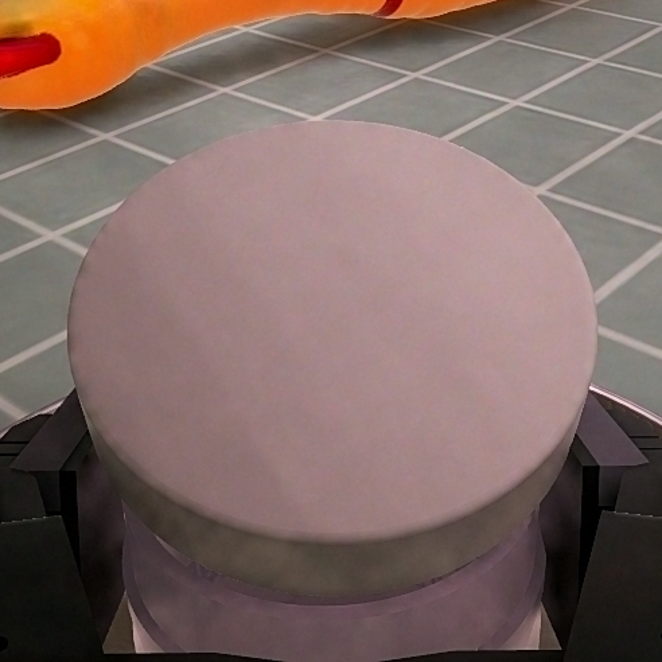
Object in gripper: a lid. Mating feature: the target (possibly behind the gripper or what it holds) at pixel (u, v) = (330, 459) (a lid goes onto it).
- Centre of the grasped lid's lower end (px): (332, 364)
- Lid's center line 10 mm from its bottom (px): (332, 307)
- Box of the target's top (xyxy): [121, 343, 542, 616]
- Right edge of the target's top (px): (540, 452)
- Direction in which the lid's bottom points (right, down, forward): [0.00, 0.64, 0.77]
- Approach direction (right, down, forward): [0.02, 0.87, 0.50]
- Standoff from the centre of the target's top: 9.5 mm
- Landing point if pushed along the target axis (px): (334, 434)
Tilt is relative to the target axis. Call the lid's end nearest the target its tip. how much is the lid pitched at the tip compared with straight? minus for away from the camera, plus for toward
-21°
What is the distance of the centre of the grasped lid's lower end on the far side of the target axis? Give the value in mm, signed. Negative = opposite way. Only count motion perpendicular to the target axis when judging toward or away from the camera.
+4.2
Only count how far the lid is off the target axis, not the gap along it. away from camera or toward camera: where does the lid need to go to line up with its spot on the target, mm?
toward camera, 4.2 mm
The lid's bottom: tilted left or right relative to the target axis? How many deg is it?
1 degree left
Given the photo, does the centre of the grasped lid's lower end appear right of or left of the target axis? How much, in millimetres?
0.5 mm right
